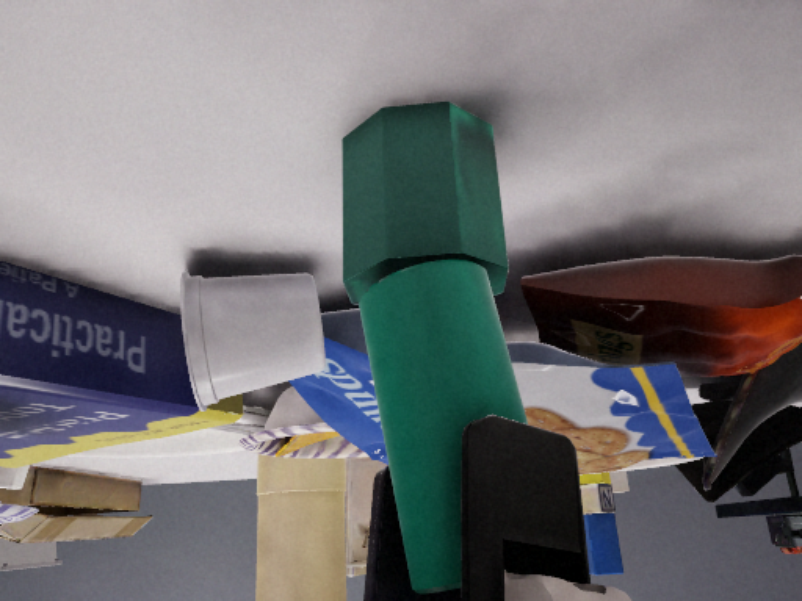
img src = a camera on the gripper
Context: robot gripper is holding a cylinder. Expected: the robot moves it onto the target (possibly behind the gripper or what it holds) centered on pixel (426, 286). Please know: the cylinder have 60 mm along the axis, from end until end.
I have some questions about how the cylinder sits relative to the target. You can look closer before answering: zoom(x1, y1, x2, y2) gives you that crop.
zoom(250, 120, 590, 460)
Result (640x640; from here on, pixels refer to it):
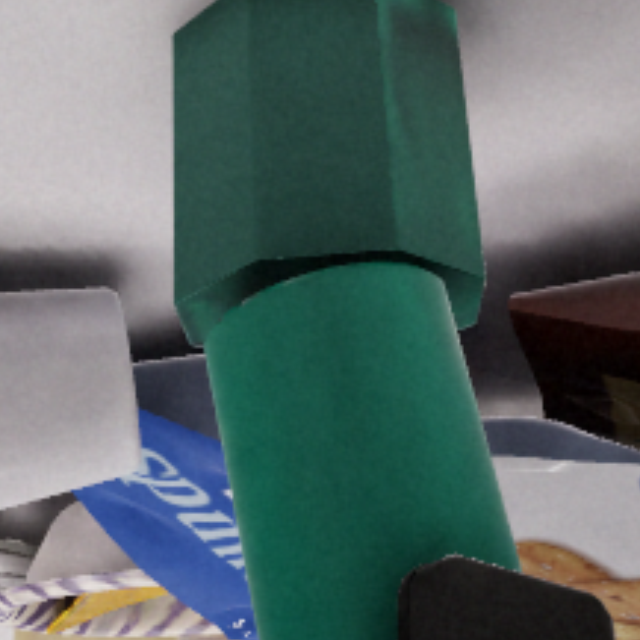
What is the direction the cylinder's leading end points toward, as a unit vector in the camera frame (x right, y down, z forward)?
[-0.23, -0.91, 0.34]
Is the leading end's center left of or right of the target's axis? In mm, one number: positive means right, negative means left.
-1.0
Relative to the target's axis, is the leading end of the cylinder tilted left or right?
Left
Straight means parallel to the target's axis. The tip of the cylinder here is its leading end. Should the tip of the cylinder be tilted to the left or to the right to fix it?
The tip should be tilted to the right.
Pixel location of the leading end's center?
[323, 316]
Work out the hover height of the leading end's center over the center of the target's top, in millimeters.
3.3 mm
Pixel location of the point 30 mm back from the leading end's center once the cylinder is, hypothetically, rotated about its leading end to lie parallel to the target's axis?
[340, 569]
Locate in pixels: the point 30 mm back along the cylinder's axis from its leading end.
[390, 561]
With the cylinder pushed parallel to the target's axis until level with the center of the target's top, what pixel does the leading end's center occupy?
[321, 290]
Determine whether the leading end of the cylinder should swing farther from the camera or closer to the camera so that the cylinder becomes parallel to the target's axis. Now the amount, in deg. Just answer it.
Closer, 0.1 degrees
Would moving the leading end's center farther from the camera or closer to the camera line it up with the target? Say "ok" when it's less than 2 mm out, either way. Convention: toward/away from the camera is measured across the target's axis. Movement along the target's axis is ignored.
Farther
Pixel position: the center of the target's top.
[331, 313]
